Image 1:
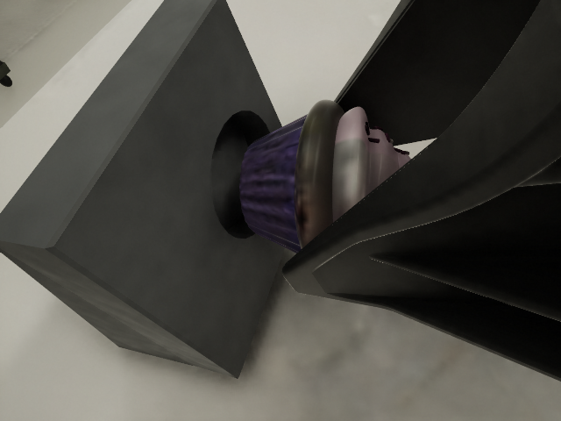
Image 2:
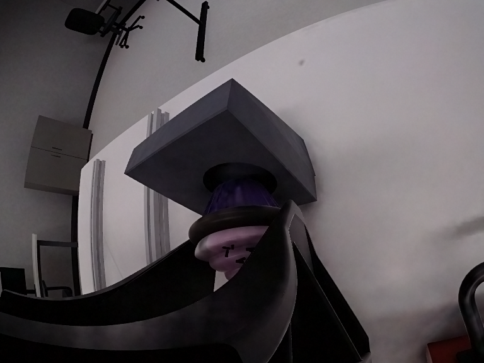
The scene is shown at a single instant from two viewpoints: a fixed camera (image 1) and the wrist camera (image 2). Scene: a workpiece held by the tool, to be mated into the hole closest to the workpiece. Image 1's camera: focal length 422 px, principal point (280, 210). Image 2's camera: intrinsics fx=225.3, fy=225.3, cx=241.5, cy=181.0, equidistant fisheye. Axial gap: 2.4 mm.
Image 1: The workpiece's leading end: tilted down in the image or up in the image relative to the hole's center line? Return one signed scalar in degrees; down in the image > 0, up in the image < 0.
3

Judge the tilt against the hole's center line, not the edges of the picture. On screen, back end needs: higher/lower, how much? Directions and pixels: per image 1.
Lower, 3°

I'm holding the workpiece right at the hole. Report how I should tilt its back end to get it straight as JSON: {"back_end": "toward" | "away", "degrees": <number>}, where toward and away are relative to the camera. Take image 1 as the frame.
{"back_end": "toward", "degrees": 10}

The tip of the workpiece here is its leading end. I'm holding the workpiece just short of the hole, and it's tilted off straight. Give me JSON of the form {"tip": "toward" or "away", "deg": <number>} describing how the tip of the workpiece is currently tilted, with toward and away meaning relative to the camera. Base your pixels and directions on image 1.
{"tip": "toward", "deg": 10}
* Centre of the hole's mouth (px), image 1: (248, 175)
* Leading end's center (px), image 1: (254, 187)
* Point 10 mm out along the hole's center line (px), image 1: (275, 176)
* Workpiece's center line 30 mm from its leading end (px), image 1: (347, 186)
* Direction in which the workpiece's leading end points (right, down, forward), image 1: [-0.96, -0.01, 0.29]
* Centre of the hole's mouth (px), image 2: (239, 184)
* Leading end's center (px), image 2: (238, 191)
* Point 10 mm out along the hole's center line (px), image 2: (238, 200)
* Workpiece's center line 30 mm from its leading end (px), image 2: (244, 242)
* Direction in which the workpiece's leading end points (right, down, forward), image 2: [-0.11, -0.84, 0.53]
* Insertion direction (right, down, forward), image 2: [0.07, -0.85, 0.52]
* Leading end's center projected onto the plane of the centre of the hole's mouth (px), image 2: (238, 187)
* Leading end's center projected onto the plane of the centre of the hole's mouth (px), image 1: (248, 187)
